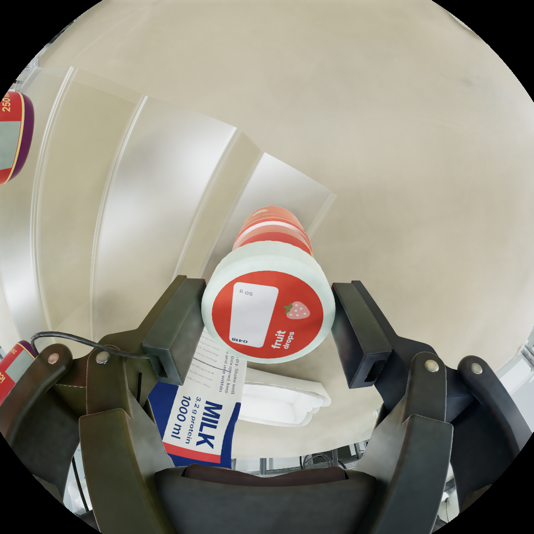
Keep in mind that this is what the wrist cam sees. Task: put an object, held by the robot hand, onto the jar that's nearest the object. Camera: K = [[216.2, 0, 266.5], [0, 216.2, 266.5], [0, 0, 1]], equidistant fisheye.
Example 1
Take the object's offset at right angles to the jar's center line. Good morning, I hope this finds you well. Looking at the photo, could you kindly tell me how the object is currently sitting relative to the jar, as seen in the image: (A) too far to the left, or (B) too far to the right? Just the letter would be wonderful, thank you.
A

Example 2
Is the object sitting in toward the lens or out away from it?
out

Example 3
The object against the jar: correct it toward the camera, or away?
toward the camera

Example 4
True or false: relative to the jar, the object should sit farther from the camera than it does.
False
